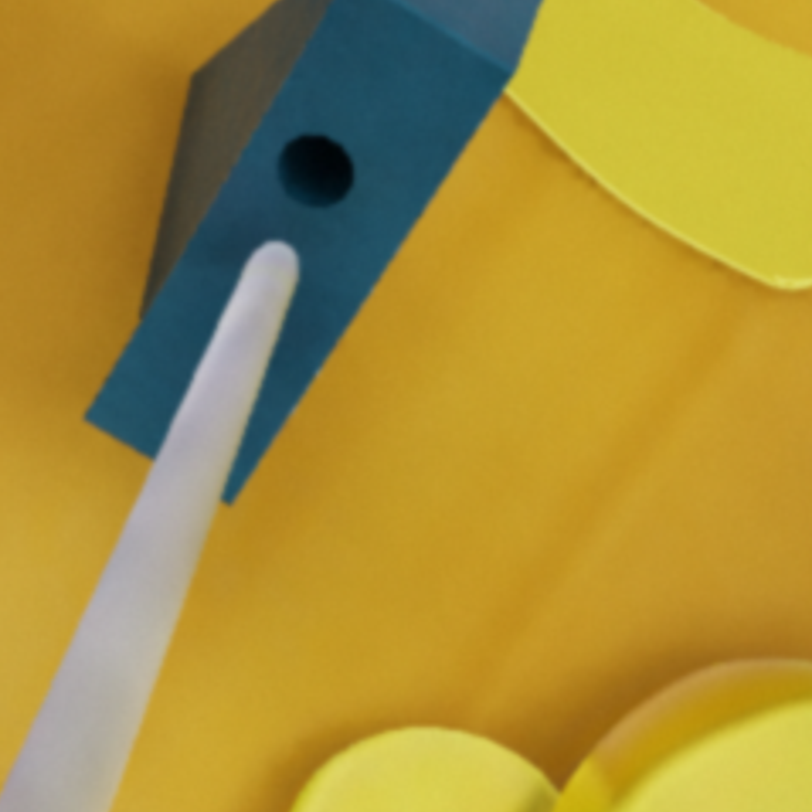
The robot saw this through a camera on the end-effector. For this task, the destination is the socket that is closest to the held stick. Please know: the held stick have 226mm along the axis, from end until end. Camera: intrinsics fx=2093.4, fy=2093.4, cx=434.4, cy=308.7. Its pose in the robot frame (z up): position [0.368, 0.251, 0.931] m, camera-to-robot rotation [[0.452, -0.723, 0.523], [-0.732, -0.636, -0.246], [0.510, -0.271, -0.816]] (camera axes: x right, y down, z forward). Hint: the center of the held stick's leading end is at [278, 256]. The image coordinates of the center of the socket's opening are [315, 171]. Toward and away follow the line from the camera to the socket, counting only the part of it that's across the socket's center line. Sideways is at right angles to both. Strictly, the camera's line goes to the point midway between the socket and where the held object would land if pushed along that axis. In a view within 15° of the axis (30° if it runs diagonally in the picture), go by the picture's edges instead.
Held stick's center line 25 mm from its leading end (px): [228, 378]
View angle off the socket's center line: 25°
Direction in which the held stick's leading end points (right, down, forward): [0.10, -0.44, 0.89]
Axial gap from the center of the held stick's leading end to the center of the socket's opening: 1.9 mm
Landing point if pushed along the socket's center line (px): [283, 248]
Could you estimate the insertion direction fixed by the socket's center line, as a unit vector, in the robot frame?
[0.85, -0.06, -0.53]
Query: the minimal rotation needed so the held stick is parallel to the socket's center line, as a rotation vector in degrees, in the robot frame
[-1, -2, -2]
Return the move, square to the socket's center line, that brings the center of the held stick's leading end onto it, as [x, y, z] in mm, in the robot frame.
[4.6, 3.1, 7.0]
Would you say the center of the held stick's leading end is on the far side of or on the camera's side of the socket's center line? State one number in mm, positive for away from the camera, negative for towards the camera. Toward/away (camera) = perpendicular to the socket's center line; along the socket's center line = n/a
8.9
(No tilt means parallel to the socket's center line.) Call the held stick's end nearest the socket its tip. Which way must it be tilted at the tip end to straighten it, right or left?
right
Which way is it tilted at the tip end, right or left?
left
